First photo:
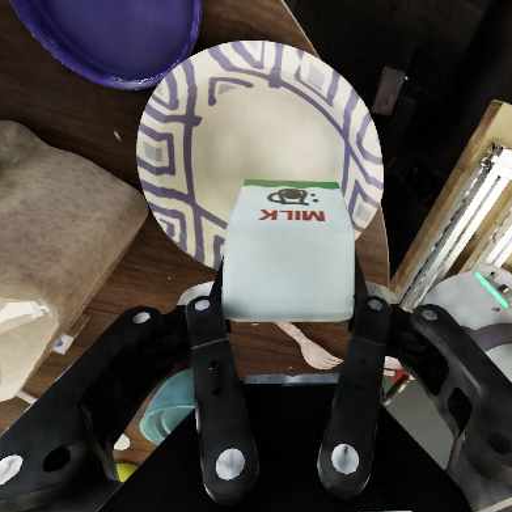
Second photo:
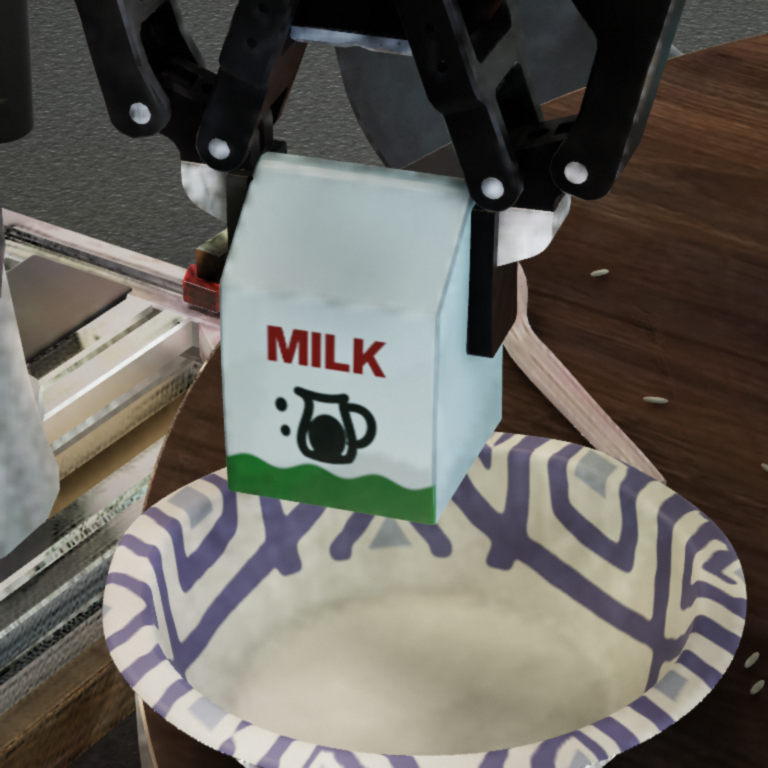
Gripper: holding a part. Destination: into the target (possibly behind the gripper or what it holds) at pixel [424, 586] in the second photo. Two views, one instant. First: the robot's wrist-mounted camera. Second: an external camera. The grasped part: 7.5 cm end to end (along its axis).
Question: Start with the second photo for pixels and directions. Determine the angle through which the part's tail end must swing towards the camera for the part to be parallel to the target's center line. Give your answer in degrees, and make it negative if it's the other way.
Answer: 0.4

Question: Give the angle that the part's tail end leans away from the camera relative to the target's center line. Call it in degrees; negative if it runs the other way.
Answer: 0.4

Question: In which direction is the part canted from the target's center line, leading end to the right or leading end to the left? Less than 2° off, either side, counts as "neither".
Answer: neither

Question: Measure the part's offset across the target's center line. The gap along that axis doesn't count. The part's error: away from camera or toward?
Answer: Away from the camera.

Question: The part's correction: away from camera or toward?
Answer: Toward the camera.
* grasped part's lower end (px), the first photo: [291, 221]
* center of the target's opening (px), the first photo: [264, 188]
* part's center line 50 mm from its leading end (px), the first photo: [290, 273]
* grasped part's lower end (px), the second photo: [366, 457]
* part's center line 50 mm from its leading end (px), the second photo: [364, 267]
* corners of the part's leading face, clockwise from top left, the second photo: [304, 390], [501, 424], [434, 531], [226, 492]
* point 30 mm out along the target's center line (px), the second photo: [423, 478]
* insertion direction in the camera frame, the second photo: [0.01, 0.87, 0.50]
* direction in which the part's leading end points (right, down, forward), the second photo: [0.00, 0.87, 0.49]
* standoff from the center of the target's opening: 27 mm
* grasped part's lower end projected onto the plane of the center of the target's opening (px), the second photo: [368, 554]
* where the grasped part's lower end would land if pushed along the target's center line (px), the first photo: [291, 201]

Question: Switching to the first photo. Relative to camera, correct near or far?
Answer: Near

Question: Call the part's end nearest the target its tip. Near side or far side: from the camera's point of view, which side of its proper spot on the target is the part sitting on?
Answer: Far side

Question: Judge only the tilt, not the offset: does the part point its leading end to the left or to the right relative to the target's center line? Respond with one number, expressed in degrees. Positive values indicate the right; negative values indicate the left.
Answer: 0.1

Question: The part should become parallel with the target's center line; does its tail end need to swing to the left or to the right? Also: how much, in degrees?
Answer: right, 0.1°
